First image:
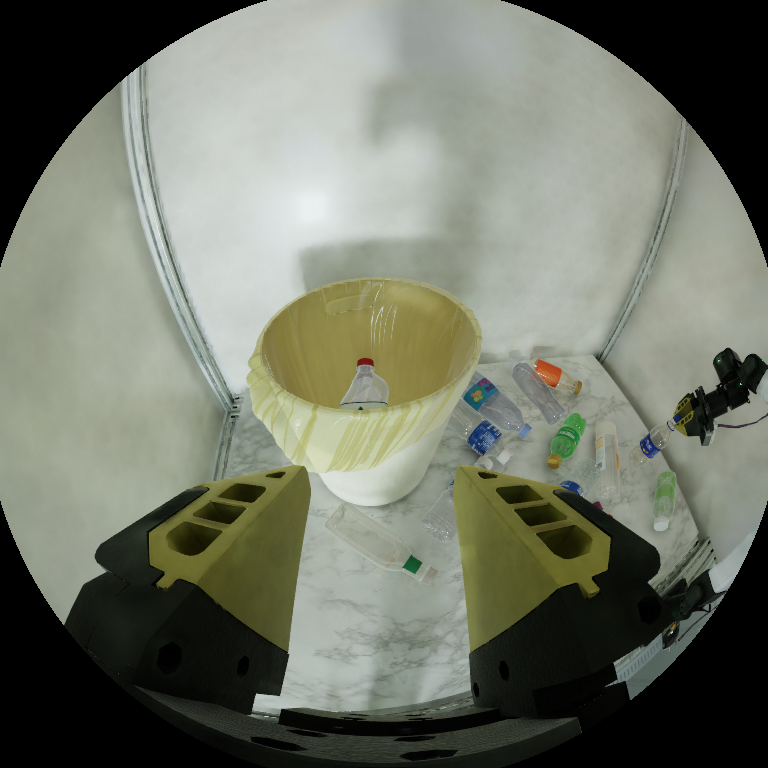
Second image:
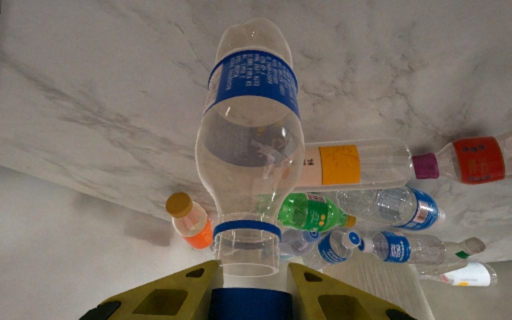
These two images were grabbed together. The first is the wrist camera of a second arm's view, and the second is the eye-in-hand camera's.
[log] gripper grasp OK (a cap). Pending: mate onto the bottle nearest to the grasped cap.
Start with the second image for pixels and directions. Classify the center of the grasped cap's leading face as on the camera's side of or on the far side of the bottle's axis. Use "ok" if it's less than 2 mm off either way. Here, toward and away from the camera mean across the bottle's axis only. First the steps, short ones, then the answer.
The second image: leading end at [250, 294], bottle at [245, 271]
The first image: leading end at [677, 421], bottle at [674, 422]
Let g be the gap along the axis, d the offset away from the second image's camera, and s the offset to the right in the second image
s ≈ 1.9 mm
In the second image it looks 6.8 mm out along the axis: 0.98 g + 0.18 d = 6.8
In the first image it looks 5.1 mm across the axis (down is positive): -0.79 d + 0.61 s = 5.1
Solving: g = 7.9 mm, d = -5.0 mm
=> Camera's side
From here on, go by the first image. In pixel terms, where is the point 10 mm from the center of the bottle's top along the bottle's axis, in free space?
[676, 419]
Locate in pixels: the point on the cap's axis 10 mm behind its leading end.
[680, 418]
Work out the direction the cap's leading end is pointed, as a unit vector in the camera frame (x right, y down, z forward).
[-0.02, 0.69, 0.72]
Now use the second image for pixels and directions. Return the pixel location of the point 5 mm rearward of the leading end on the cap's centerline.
[249, 311]
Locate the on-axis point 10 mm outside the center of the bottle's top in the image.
[244, 302]
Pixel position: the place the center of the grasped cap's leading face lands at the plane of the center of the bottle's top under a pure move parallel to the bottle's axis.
[251, 268]
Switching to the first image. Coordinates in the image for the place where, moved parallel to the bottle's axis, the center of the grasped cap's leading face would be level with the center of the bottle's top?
[675, 423]
